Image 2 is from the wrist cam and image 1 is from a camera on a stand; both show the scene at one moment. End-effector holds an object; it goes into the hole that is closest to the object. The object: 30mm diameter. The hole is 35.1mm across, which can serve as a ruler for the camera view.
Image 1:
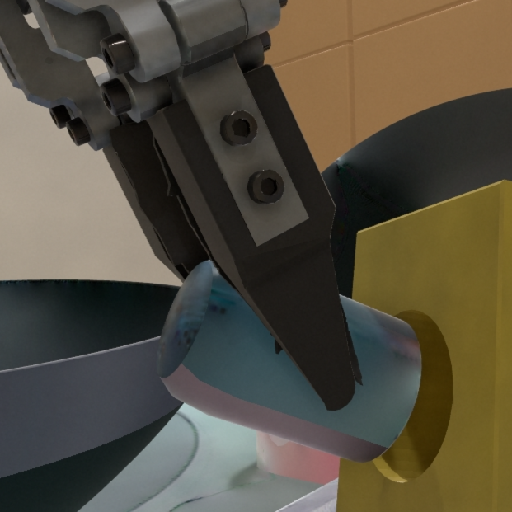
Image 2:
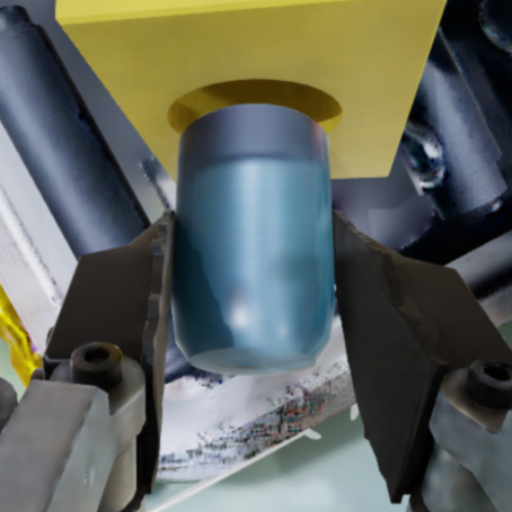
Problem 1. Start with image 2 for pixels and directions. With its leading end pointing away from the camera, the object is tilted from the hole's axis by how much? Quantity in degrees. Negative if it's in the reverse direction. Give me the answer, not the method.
11
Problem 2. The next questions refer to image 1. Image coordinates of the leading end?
(378, 389)
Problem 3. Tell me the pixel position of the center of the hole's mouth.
(402, 393)
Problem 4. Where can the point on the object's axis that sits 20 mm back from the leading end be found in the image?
(296, 359)
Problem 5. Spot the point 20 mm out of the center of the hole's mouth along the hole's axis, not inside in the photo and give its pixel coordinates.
(318, 383)
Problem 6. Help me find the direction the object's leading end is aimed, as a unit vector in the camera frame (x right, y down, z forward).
[0.83, 0.39, 0.39]
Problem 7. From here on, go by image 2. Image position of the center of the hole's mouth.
(253, 119)
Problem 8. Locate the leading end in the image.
(253, 146)
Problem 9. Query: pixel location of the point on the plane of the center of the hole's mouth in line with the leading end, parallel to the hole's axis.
(253, 118)
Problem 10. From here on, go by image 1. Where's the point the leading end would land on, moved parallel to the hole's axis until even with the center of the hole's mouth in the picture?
(402, 392)
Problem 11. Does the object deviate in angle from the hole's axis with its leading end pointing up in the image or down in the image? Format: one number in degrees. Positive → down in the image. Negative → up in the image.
11
